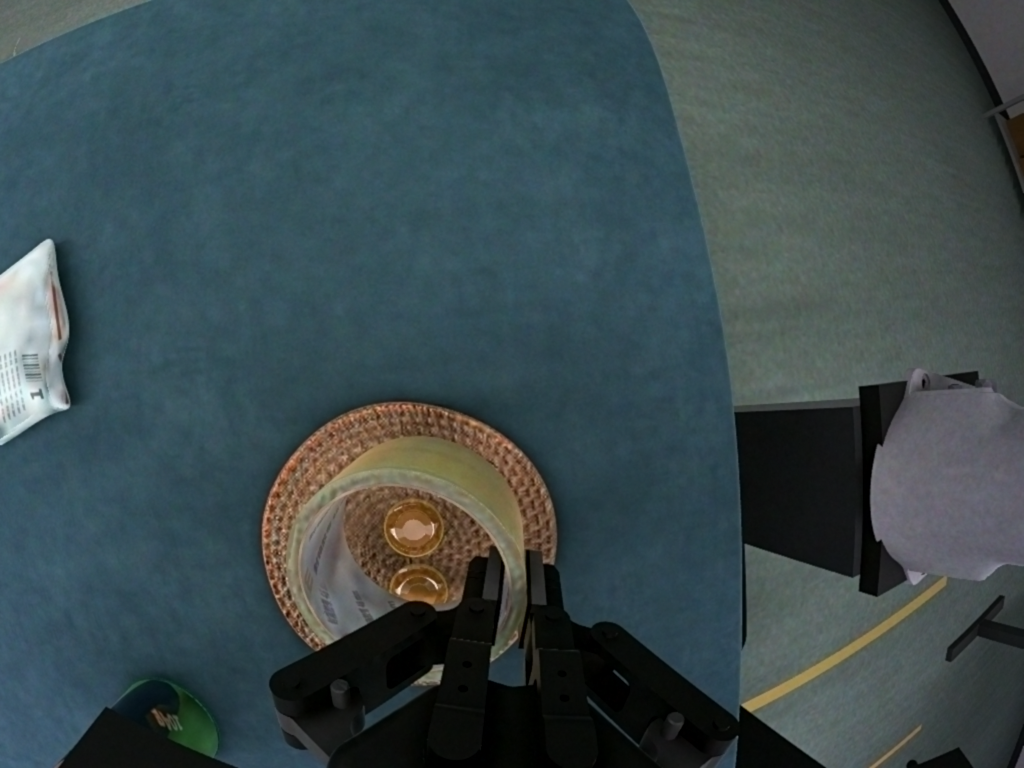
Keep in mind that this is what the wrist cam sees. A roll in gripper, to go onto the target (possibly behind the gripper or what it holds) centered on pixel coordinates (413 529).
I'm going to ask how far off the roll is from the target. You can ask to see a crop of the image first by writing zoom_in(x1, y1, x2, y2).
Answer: zoom_in(270, 380, 530, 640)
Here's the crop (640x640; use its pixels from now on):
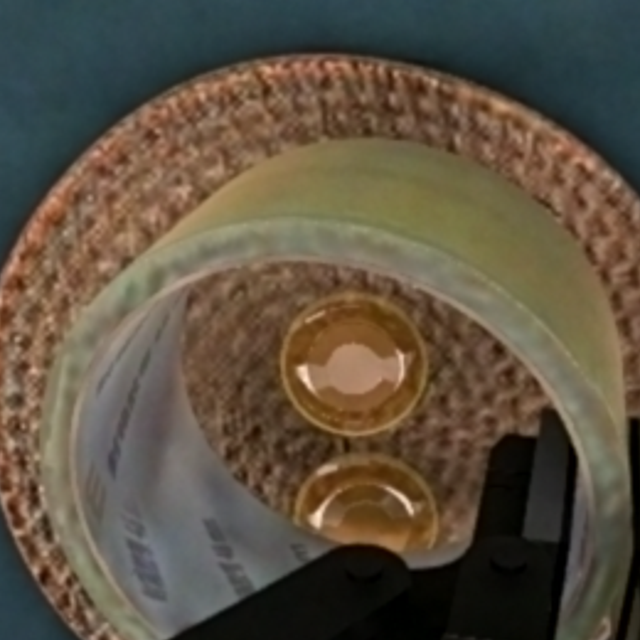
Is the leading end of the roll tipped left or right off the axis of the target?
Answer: right
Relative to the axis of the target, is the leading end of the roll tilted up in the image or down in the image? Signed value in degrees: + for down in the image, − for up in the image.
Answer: -10.1
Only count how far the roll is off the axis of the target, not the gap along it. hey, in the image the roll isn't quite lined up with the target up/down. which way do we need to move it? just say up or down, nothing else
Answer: down
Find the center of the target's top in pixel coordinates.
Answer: [354, 368]
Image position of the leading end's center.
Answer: [379, 373]
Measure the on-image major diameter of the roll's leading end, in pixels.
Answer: 479 px
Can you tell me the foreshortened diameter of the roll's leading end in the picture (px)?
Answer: 426 px
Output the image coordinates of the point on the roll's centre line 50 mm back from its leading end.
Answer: [325, 502]
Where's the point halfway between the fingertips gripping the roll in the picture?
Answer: [596, 484]
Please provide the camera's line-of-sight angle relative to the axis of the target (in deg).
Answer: 12.7°
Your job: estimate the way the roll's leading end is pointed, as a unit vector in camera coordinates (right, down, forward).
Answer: [0.00, -0.10, 0.99]
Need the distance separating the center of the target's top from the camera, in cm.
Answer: 25.1 cm
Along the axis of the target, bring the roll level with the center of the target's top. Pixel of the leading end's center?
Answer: [376, 349]
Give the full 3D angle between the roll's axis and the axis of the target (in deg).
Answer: 15.2°
